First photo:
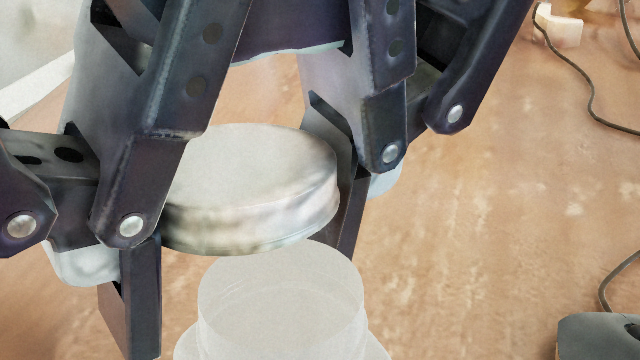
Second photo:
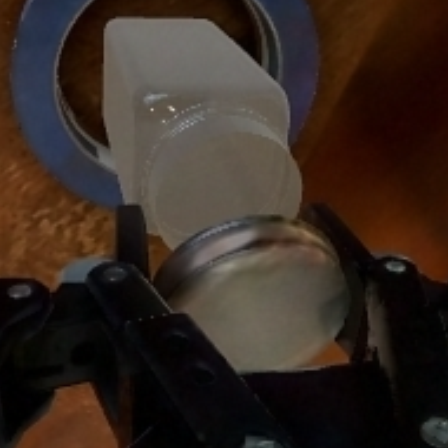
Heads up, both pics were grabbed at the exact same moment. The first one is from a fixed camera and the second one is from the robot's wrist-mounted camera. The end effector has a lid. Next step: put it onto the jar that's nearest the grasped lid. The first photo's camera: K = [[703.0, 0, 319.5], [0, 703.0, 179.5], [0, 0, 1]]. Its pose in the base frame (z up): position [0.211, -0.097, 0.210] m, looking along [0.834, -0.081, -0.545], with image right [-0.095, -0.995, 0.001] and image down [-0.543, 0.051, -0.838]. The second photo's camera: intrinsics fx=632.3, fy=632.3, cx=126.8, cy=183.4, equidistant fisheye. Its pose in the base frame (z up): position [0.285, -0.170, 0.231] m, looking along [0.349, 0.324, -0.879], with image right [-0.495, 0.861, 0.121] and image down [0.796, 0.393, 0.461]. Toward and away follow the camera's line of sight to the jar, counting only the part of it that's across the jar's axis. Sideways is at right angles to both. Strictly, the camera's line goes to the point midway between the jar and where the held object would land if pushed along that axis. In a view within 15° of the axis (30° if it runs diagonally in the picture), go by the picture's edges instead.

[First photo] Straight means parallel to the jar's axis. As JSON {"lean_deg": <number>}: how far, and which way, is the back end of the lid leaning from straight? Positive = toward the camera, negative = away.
{"lean_deg": -7}
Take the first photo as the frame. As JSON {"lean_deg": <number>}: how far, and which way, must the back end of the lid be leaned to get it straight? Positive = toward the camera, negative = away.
{"lean_deg": 7}
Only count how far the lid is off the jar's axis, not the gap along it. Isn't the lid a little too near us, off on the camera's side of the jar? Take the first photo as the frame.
No
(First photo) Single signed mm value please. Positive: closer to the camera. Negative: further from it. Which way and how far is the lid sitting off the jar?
-12.9
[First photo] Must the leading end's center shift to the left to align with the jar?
No
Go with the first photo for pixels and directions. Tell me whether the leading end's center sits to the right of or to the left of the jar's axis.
Left
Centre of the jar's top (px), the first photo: [281, 288]
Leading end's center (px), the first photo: [238, 203]
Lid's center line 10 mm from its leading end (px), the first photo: [234, 162]
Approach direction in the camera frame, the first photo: [0.00, 0.84, 0.55]
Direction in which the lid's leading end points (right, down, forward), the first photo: [0.02, 0.90, 0.44]
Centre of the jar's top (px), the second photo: [230, 203]
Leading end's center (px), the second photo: [245, 292]
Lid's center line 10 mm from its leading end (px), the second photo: [254, 323]
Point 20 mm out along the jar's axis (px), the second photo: [255, 250]
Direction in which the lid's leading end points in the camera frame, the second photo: [-0.07, -0.56, 0.83]
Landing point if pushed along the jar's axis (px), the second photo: [229, 257]
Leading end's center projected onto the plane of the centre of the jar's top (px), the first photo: [242, 253]
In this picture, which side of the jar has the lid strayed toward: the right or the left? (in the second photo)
It has strayed toward the left.
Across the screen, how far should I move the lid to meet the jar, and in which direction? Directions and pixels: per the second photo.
6.0 mm to the right
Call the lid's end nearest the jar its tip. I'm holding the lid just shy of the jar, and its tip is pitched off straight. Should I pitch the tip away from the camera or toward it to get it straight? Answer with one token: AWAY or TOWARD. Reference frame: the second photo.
AWAY
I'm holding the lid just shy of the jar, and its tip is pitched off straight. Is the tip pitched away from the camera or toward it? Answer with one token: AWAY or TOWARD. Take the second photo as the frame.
TOWARD
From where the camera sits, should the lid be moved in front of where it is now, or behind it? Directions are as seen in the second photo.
in front
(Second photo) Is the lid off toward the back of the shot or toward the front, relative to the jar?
Toward the back
